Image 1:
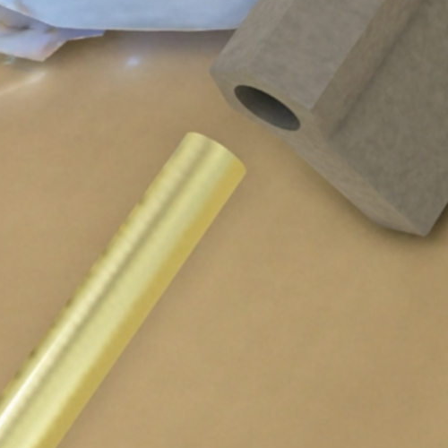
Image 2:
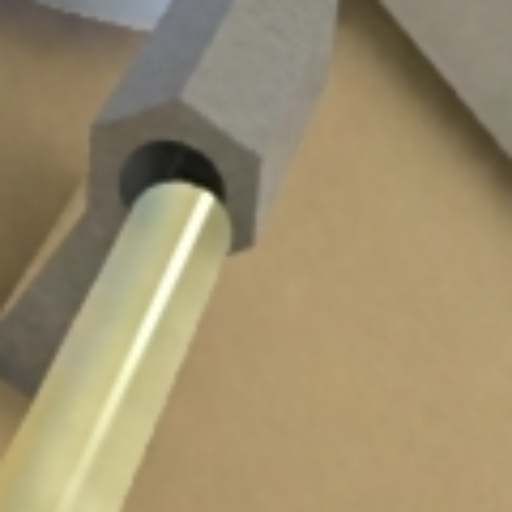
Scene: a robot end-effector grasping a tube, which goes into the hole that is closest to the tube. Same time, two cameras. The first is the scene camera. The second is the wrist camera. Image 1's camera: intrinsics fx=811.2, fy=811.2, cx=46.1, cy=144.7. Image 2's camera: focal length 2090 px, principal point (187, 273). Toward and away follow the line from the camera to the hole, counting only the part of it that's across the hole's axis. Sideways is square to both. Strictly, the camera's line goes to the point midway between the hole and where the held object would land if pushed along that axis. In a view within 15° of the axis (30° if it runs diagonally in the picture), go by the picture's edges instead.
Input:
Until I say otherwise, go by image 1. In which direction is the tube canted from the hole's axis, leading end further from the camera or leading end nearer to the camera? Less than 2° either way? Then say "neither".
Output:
neither
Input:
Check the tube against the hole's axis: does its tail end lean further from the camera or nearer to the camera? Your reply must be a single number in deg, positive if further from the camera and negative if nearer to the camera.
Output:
-1
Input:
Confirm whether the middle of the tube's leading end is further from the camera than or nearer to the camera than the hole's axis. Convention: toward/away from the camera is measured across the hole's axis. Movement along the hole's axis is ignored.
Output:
Nearer
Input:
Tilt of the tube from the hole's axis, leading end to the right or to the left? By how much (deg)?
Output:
1° right
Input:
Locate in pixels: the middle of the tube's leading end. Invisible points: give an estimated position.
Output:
(215, 153)
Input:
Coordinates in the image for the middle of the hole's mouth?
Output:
(266, 108)
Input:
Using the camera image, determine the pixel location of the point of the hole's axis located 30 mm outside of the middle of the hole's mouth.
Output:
(179, 236)
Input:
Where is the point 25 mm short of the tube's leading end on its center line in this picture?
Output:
(138, 264)
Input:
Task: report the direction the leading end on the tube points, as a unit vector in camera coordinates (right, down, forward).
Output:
[0.59, -0.79, 0.17]
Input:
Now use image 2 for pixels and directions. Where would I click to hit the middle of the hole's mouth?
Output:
(171, 189)
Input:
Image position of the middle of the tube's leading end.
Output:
(180, 229)
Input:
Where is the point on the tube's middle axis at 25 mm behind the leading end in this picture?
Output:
(132, 333)
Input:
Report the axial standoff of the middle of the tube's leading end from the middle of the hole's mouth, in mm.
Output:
14.1
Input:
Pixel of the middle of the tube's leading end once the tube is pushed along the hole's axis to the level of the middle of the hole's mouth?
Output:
(207, 176)
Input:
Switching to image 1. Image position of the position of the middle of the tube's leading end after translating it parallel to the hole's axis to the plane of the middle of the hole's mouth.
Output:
(257, 92)
